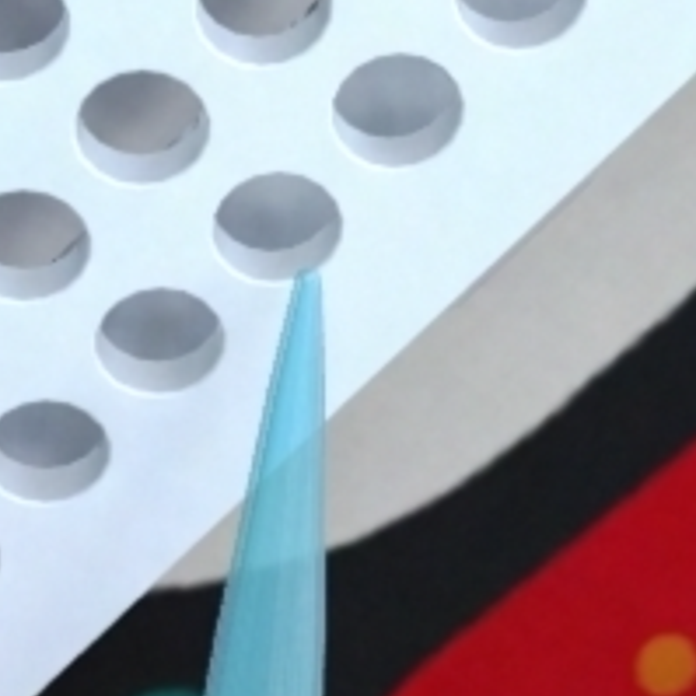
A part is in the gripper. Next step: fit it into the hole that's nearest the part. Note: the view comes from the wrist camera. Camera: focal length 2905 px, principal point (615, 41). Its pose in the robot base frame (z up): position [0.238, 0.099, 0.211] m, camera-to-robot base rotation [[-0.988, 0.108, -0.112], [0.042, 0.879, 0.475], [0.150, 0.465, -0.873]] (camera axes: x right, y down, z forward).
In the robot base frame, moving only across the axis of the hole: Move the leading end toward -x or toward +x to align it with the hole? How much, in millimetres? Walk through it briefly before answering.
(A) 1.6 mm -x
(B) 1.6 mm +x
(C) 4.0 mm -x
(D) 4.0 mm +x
Move to the right ≈ -1.6 mm, along [-1.00, 0.01, 0.00]
Move further from the camera ≈ 0.9 mm, along [0.01, 1.00, 0.00]
x: -1.6 × -1.0 + 0.9 × 0.01 = 1.6 mm
Answer: B
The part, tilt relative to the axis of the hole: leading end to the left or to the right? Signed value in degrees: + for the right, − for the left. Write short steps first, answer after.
Leading end at (308, 276)
20 mm back along its center line: (279, 547)
If it were straight, that would be at (331, 484)
The difference has a component of 57.8 px to the left
At about 19.35 px/mm, that's 57.8 / 19.35 = 3.0 mm
Its tail end leans asin(3.0 / 20) = 9° that way, so its leading end points to the right
Answer: 9
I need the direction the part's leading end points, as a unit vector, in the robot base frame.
[-0.15, -0.21, -0.97]
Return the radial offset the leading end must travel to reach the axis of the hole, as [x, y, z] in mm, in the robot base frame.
[1.6, 0.9, 0.0]
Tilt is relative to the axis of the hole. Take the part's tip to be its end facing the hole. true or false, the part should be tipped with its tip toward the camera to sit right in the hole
false
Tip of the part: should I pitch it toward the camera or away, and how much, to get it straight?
Away, 12°
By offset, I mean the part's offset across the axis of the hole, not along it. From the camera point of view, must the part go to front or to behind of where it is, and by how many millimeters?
To behind, 0.9 mm
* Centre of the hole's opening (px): (276, 229)
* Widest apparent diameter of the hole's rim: 127 px
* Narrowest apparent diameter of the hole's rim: 107 px
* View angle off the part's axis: 45°
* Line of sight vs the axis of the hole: 31°
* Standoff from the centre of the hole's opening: 7.1 mm
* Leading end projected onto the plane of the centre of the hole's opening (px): (302, 213)
